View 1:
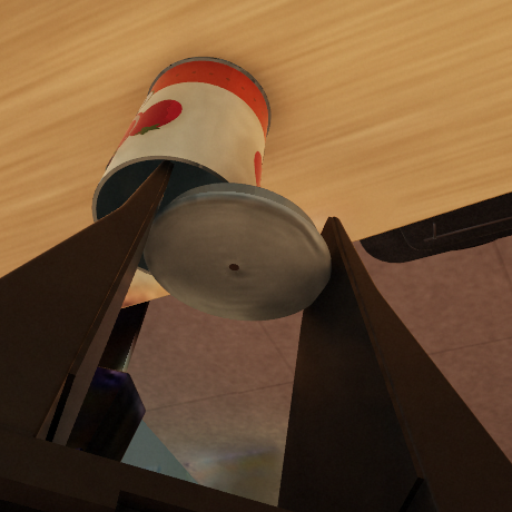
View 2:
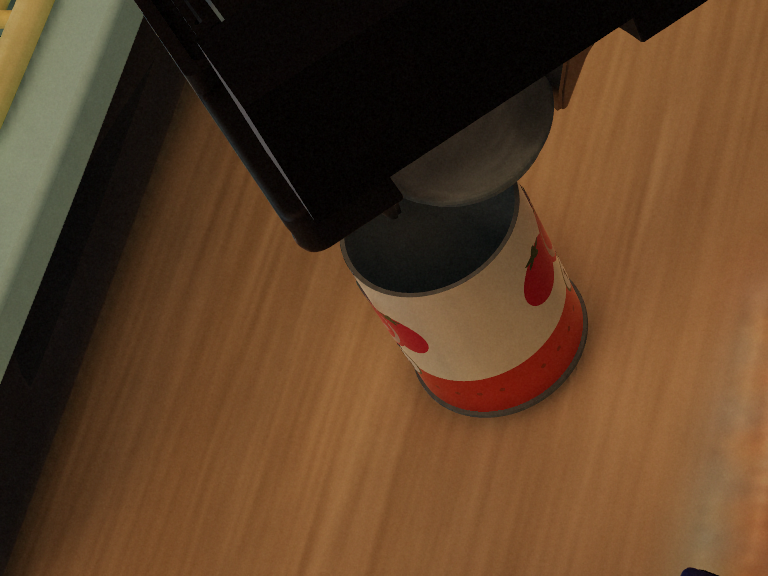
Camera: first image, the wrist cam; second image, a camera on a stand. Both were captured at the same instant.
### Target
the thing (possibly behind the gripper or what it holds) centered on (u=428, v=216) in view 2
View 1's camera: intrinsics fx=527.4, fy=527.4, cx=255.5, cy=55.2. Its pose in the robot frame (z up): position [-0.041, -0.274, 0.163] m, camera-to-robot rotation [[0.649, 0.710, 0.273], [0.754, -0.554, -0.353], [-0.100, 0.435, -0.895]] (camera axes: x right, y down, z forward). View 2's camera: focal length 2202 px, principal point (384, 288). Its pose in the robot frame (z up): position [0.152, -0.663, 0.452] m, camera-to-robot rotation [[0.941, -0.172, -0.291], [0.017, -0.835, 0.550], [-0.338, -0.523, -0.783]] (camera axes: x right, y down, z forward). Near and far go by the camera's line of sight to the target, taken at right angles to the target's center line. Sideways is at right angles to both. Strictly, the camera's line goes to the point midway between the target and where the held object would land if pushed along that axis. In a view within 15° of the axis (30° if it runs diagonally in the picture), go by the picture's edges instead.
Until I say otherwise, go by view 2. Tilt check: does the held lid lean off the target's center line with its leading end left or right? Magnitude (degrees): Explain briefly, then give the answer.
Leading end at (461, 130)
10 mm back along its center line: (450, 107)
If it were straight, that would be at (448, 105)
The difference has a component of 1.1 px right
At about 4.38 px/mm, that's 1.1 / 4.38 = 0.3 mm
Its rear end leans asin(0.3 / 10) = 2° that way, so its leading end points left
Answer: 2 degrees left
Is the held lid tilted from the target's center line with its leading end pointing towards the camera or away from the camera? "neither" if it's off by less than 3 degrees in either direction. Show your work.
If it were straight, the held lid would be seen about 41° from end-on
It's seen about 35° from end-on
Its rear end leans 41 - 35 = 6° towards the camera, so its leading end points away from the camera
Answer: Away
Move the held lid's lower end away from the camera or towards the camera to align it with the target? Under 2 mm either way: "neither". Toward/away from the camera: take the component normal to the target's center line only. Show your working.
View 2: leading end at (461, 130), target at (428, 216)
View 1: leading end at (239, 241), target at (171, 222)
Let g be the gap along the axis, d the offset away from view 2's camera, and s the offset to the right in view 2
s ≈ 16.5 mm
In view 2 it looks 13.2 mm out along the axis: 0.64 g + 0.77 d - 0.02 s = 13.2
In view 1 it looks -0.6 mm out along the axis: 0.72 g - 0.69 d + 0.1 s = -0.6
Solving: g = 7.6 mm, d = 11.2 mm
Answer: Towards
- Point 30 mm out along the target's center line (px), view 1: (138, 319)
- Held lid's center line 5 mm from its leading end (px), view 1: (236, 257)
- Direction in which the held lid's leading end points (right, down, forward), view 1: [0.12, -0.52, 0.84]
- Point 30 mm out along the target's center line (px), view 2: (384, 141)
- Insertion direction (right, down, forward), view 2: [0.34, 0.52, 0.78]
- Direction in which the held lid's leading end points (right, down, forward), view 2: [0.28, 0.46, 0.84]
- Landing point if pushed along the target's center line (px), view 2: (472, 149)
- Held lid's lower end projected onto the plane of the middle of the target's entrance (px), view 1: (243, 219)
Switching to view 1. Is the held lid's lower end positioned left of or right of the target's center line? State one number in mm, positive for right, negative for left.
+18.5
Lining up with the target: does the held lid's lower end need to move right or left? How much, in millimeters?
18.5 mm left
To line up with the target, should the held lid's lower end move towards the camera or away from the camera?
Away
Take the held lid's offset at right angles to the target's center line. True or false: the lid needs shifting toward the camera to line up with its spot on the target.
False
